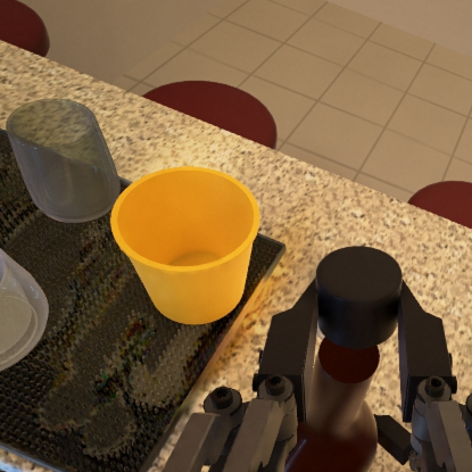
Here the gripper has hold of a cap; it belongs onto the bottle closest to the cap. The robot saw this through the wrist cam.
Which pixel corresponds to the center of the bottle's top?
(349, 353)
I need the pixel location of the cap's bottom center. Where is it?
(357, 318)
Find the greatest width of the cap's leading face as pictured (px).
80
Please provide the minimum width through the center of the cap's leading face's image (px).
58
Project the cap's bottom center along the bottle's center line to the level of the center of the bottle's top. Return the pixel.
(343, 360)
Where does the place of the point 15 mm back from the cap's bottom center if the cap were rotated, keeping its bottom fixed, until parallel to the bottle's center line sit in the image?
(365, 297)
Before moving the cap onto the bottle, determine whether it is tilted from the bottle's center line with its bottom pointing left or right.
Right
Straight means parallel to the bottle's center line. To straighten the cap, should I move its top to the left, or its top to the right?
Top to the right
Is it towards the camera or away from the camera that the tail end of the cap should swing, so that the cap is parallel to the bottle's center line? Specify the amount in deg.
11° towards
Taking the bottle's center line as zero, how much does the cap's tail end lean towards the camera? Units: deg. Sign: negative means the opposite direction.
-11
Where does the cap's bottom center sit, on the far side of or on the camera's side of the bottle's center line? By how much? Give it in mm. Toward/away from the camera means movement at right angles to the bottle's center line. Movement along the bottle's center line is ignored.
4 mm to the camera's side
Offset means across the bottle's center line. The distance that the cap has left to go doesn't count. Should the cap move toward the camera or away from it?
away
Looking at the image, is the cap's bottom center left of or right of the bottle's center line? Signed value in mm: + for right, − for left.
-2
